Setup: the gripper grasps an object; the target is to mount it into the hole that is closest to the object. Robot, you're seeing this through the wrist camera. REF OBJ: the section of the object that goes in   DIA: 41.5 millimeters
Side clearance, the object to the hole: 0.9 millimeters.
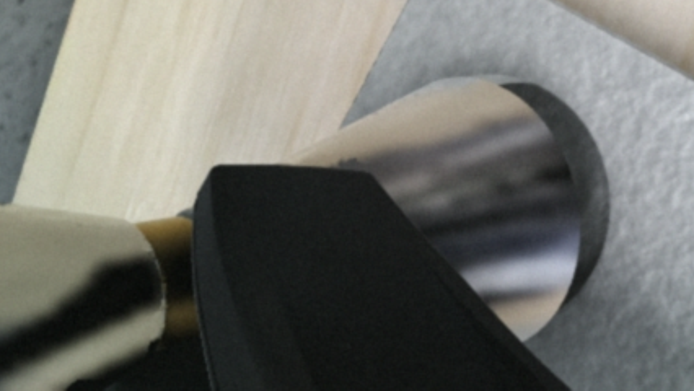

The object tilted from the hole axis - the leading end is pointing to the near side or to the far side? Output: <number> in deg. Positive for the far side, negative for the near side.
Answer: -17
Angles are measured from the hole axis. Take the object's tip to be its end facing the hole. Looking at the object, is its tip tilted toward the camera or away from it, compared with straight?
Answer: toward
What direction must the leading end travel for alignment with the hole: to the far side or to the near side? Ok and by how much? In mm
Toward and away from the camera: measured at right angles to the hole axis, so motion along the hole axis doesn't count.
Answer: Far side, 2.8 mm
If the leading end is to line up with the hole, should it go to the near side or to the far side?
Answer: Far side
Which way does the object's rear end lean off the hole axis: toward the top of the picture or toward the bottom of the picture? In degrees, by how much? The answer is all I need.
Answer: Down, 5°
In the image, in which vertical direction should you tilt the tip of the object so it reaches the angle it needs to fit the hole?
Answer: Down
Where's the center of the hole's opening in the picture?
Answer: (484, 201)
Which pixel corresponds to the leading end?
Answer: (465, 213)
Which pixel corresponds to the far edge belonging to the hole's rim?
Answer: (372, 212)
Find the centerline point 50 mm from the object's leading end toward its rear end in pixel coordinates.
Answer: (172, 280)
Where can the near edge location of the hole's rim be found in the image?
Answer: (609, 190)
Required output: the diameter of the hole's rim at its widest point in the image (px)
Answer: 257 px
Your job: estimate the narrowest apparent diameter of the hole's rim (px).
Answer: 237 px
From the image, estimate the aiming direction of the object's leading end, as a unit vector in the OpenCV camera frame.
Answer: [0.61, -0.04, 0.79]
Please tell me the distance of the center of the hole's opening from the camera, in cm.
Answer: 15.5 cm
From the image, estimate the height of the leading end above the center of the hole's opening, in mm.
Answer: 15.5 mm
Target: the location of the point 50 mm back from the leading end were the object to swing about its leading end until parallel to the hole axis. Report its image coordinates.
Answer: (271, 233)
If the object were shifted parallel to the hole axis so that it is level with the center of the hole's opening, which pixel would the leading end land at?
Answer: (501, 209)
